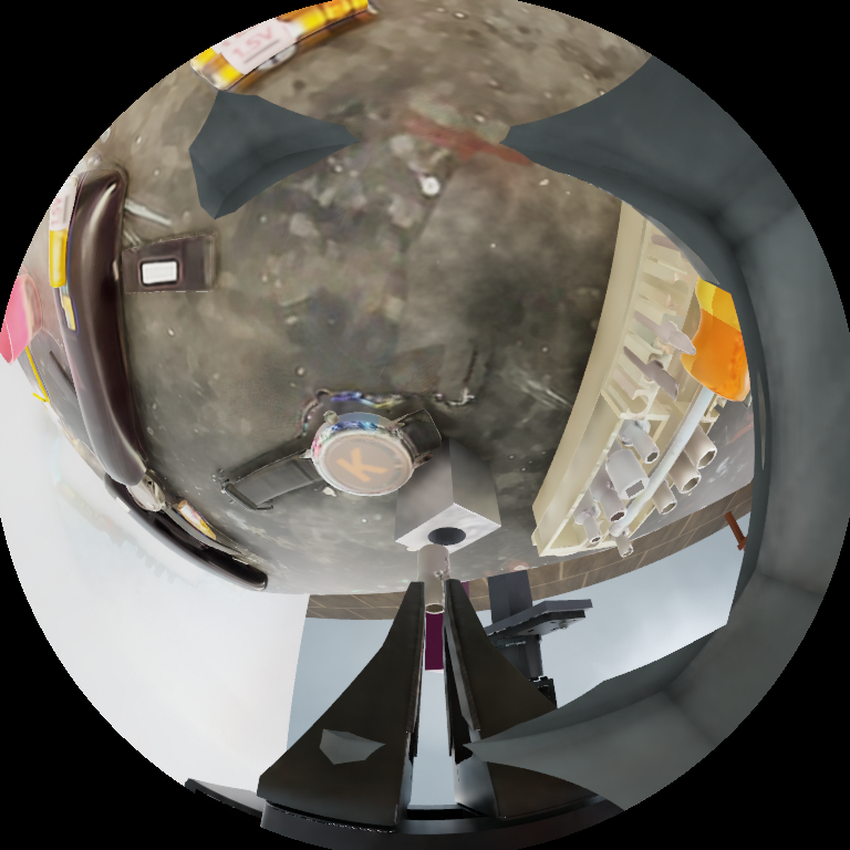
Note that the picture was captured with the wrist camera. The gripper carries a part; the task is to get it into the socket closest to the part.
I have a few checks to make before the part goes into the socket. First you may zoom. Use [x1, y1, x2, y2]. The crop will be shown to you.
[350, 500, 500, 650]
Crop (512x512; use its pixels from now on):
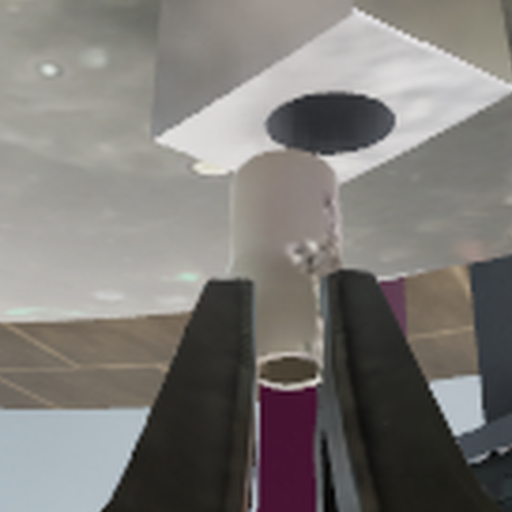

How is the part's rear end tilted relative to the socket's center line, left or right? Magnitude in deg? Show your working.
Leading end at (284, 180)
20 mm back along its center line: (287, 329)
If it were straight, that would be at (286, 346)
The difference has a component of 2.5 px right
At about 9.88 px/mm, that's 2.5 / 9.88 = 0.3 mm
Its rear end leans asin(0.3 / 20) = 1° that way, so its leading end points left
Answer: 1° right

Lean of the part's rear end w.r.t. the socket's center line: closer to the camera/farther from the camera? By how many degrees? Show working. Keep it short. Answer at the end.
If it were straight, the part would be seen about 64° from end-on
It's seen about 51° from end-on
Its rear end leans 64 - 51 = 13° closer to the camera, so its leading end points farther from the camera
Answer: 13° closer

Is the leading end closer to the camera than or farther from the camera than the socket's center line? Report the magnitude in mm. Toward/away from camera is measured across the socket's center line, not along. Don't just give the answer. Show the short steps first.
Leading end at (284, 180), socket at (330, 125)
Gap along the axis ≈ 5.4 mm
Pushed straight in, it lands at (284, 139)
Its miss has a component of 12.8 px farther from the camera
Scale that way ≈ 4.16 px/mm
Offset = 12.8 / 4.16 = 3.1 mm
Answer: 3.1 mm farther
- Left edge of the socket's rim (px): (264, 127)
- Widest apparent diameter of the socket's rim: 131 px
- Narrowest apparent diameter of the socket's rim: 63 px
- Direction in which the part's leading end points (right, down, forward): [0.01, -0.44, 0.90]
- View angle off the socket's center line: 61°
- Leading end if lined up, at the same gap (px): (332, 166)
